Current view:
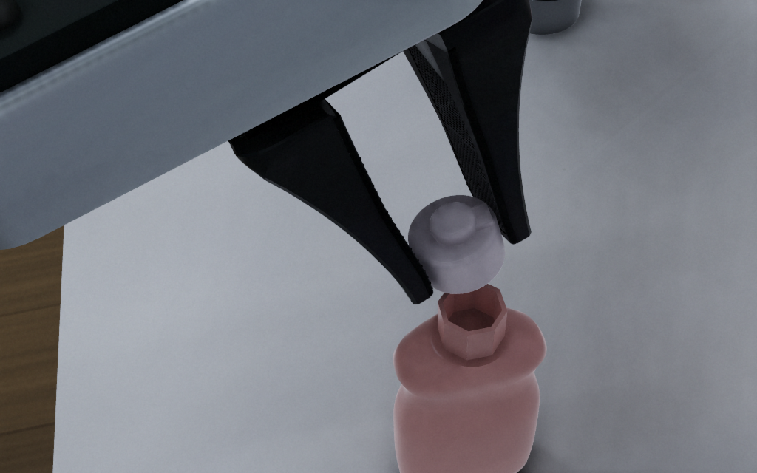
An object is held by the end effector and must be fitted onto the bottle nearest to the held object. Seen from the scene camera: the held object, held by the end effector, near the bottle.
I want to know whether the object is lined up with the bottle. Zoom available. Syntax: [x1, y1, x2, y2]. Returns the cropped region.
[370, 190, 550, 370]
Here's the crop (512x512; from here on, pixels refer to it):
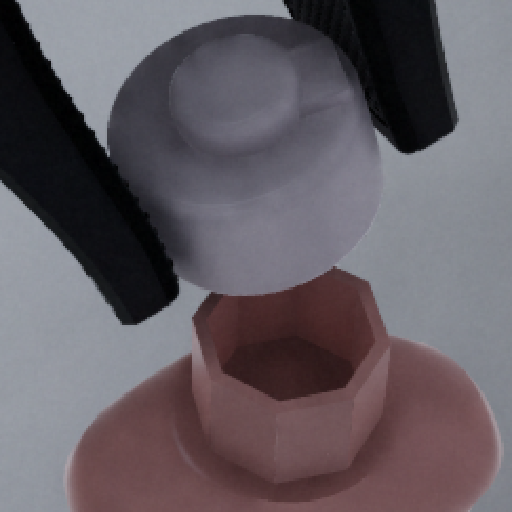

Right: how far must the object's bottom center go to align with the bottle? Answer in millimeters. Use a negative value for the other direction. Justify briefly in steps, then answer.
Bottom at (262, 196), bottle at (290, 331)
Gap along the axis ≈ 10.2 mm
Pushed straight on, it lands at (260, 255)
Its miss has a component of 33.9 px left
Scale that way ≈ 9.74 px/mm
Offset = 33.9 / 9.74 = 3.5 mm
Answer: 3.5

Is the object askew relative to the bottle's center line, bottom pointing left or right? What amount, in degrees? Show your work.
Bottom at (262, 196)
10 mm back along its center line: (240, 137)
If it were straight, that would be at (264, 134)
The difference has a component of 23.8 px left
At about 10.24 px/mm, that's 23.8 / 10.24 = 2.3 mm
Its rear end leans asin(2.3 / 10) = 13° that way, so its bottom points right
Answer: right, 13 deg

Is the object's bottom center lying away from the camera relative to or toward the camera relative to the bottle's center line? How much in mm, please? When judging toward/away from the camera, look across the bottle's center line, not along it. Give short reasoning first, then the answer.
Bottom at (262, 196), bottle at (290, 331)
Gap along the axis ≈ 10.2 mm
Pushed straight on, it lands at (260, 255)
Its miss has a component of 74.0 px away from the camera
Scale that way ≈ 7.88 px/mm
Offset = 74.0 / 7.88 = 9.4 mm
Answer: away, 9.4 mm

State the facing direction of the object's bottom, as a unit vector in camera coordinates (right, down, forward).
[0.29, 0.60, 0.75]

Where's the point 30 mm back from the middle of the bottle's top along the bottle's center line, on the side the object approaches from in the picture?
(300, 147)

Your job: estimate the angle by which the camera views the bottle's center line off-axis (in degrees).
34 deg
